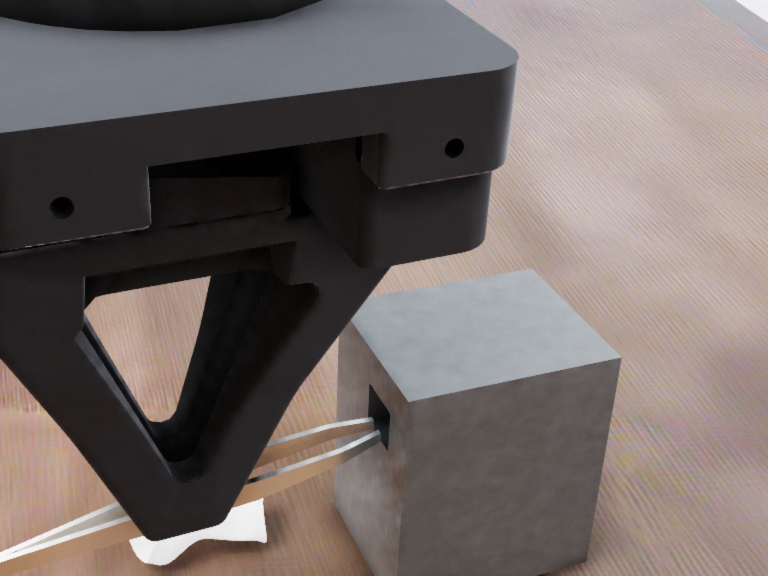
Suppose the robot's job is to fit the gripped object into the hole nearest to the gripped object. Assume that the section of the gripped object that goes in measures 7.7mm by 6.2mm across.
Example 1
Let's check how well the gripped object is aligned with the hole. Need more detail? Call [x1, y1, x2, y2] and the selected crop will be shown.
[210, 340, 440, 570]
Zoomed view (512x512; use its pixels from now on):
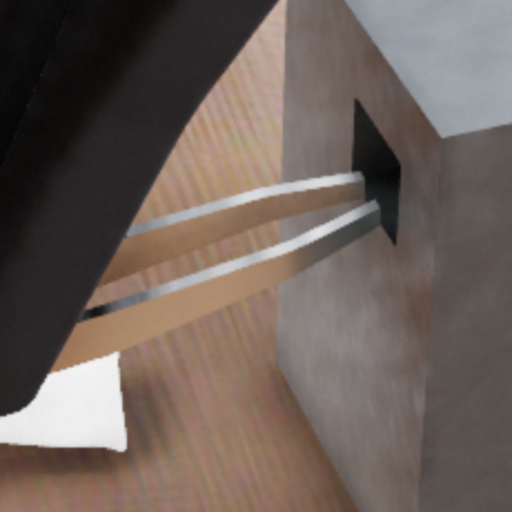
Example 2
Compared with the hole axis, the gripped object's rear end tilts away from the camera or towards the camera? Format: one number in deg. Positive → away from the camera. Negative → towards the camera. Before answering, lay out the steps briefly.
If it were straight, the gripped object would be seen about 71° from end-on
It's seen about 77° from end-on
Its rear end leans 77 - 71 = 6° away from the camera, so its leading end points towards the camera
=> 6
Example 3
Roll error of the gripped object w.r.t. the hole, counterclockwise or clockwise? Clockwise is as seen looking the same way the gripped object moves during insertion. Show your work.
Across its leading end, its midline runs from (359, 178) to (381, 219)
Matched to the hole, that would run from (359, 182) to (380, 214)
So it's rolled about 15° clockwise
=> clockwise
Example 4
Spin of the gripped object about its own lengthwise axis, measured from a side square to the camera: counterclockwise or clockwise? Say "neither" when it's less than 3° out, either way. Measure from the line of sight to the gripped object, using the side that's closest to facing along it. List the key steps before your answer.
Across its leading end, its midline runs from (359, 178) to (381, 219)
Square to the camera, that would run from (361, 172) to (379, 224)
So it's rolled about 34° counterclockwise
=> counterclockwise
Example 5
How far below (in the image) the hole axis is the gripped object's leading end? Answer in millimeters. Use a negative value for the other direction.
2.2
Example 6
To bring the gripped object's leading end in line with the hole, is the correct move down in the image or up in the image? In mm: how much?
2.2 mm up
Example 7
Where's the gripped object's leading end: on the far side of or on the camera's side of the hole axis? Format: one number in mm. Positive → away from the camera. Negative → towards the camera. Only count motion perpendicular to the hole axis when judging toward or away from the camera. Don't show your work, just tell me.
-1.2
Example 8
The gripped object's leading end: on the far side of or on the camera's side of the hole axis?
camera's side
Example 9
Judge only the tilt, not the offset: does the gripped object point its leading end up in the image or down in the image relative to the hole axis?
up
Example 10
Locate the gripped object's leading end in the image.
(370, 198)
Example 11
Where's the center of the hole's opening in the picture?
(375, 171)
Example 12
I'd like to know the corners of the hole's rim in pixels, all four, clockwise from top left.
(355, 95), (401, 163), (396, 248), (351, 178)
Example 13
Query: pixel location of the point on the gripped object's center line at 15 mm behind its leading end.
(207, 257)
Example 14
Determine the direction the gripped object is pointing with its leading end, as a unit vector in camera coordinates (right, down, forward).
[0.91, -0.30, 0.27]
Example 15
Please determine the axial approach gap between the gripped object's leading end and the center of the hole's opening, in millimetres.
1.4
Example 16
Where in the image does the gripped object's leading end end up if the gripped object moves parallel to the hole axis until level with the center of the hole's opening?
(385, 195)
